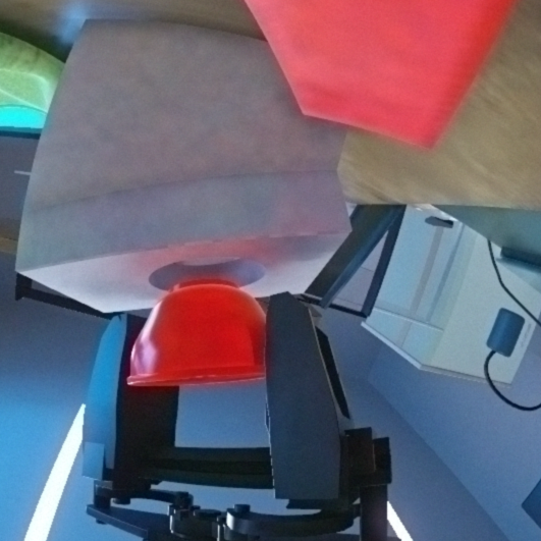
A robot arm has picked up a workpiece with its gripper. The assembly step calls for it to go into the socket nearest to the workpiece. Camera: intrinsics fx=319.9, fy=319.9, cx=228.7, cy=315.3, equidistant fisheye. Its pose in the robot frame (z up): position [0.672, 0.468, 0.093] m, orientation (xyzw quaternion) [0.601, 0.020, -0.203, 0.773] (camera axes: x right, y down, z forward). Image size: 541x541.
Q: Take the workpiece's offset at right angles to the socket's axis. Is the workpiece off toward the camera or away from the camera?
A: toward the camera
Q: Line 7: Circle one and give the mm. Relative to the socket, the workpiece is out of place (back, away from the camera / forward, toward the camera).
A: Forward, toward the camera, 6.8 mm
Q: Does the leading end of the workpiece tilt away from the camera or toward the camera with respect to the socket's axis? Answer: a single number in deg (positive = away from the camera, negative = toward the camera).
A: 4
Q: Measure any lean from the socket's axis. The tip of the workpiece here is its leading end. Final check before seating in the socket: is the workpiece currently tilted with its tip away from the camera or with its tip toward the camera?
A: It is tilted with its tip 4° away from the camera.
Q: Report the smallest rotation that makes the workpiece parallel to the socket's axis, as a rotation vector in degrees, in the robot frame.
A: [3, -1, -1]
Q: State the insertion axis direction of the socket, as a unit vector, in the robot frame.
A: [-0.45, -0.33, -0.83]
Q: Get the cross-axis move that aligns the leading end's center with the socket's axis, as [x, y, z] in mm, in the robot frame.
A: [0.0, -6.5, 2.6]
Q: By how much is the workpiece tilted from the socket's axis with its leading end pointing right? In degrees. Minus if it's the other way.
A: 1
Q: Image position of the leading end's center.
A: [203, 291]
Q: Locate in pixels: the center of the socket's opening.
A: [207, 277]
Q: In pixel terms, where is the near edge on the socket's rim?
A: [206, 257]
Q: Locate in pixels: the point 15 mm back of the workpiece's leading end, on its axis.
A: [207, 340]
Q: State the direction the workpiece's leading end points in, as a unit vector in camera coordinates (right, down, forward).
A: [-0.08, -0.97, 0.24]
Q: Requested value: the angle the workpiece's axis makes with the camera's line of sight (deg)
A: 72
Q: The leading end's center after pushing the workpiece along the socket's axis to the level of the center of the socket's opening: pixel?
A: [202, 271]
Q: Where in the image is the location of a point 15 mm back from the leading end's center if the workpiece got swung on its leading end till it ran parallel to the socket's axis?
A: [207, 340]
